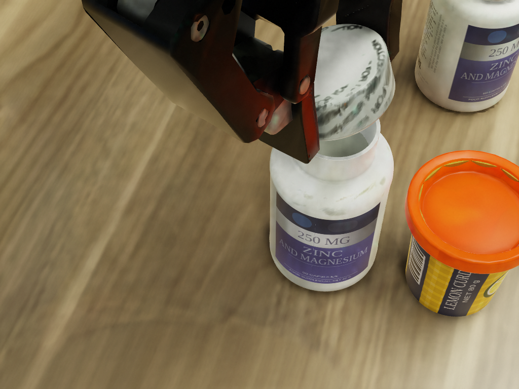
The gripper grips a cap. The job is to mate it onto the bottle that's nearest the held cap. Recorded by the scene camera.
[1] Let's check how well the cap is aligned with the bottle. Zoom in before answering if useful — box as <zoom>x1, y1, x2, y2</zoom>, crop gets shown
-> <zoom>240, 60, 410, 230</zoom>
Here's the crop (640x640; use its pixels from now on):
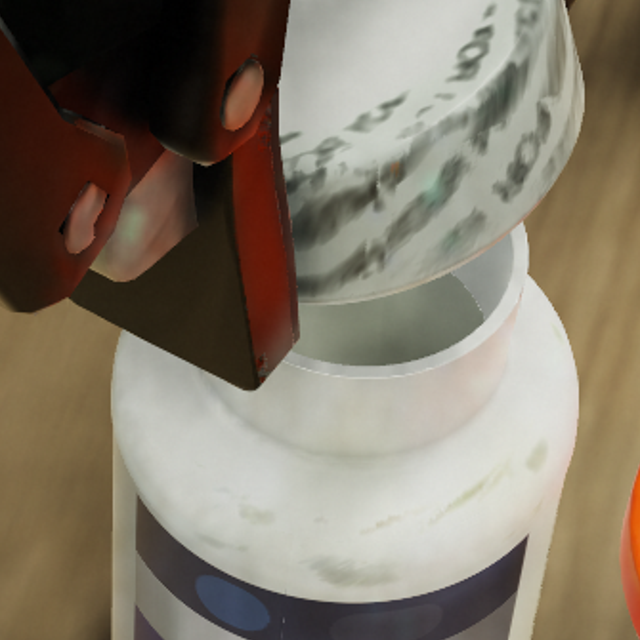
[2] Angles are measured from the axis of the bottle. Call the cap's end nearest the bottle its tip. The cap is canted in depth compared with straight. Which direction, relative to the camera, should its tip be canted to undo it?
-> Away from the camera
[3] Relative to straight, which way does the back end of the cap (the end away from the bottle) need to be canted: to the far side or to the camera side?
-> Camera side
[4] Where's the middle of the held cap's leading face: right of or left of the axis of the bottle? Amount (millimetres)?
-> 0 mm
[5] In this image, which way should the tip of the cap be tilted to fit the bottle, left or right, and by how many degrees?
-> Left, 20 degrees
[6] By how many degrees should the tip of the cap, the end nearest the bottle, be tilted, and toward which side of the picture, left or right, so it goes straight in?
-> 20° to the left
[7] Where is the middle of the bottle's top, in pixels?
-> [359, 244]
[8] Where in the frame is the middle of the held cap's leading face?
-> [372, 155]
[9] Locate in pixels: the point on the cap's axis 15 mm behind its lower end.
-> [325, 30]
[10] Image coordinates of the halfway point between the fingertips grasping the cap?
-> [337, 153]
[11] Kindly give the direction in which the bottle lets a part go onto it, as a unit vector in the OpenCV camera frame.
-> [0.01, 0.57, 0.82]
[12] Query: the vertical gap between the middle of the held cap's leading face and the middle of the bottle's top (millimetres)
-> 12 mm
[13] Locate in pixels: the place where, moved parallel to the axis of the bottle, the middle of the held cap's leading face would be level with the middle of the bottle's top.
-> [363, 244]
